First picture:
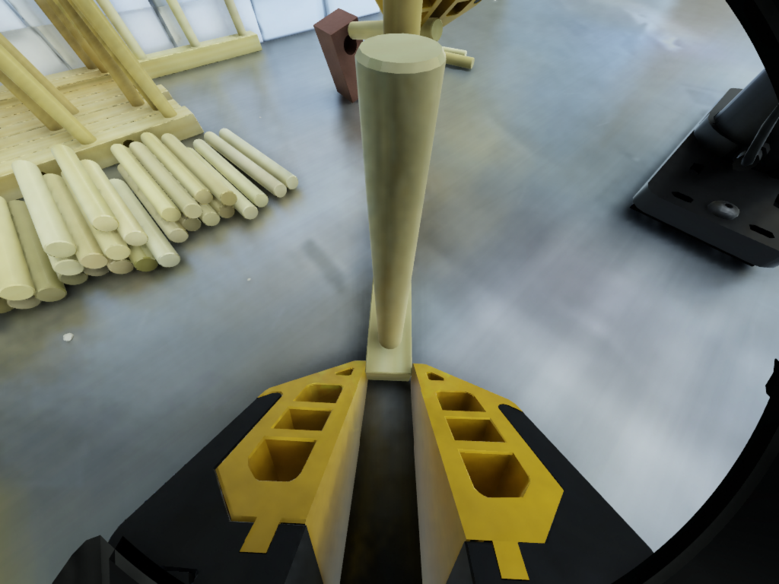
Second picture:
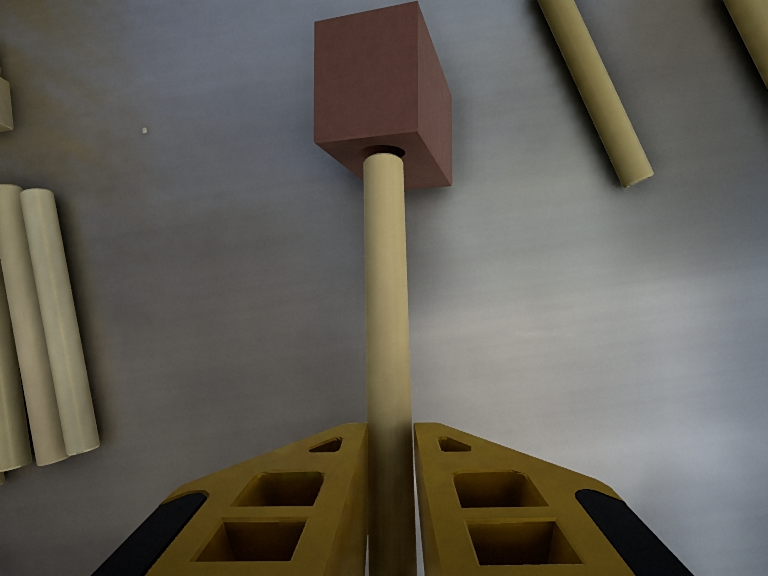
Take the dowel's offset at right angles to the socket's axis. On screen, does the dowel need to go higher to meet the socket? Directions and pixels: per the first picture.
No
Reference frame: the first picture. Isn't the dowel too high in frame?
Yes
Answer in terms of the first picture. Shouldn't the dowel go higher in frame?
No
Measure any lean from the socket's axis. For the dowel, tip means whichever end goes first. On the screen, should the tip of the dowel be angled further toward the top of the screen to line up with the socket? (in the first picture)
Yes
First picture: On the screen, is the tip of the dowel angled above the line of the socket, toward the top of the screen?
No
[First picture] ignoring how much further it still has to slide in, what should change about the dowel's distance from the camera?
make it farther
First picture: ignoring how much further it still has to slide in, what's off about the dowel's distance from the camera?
it's too close
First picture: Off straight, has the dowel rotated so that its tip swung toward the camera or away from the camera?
Away from the camera
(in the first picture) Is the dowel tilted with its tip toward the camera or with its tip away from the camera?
It's tilted 3° with its tip away from the camera.
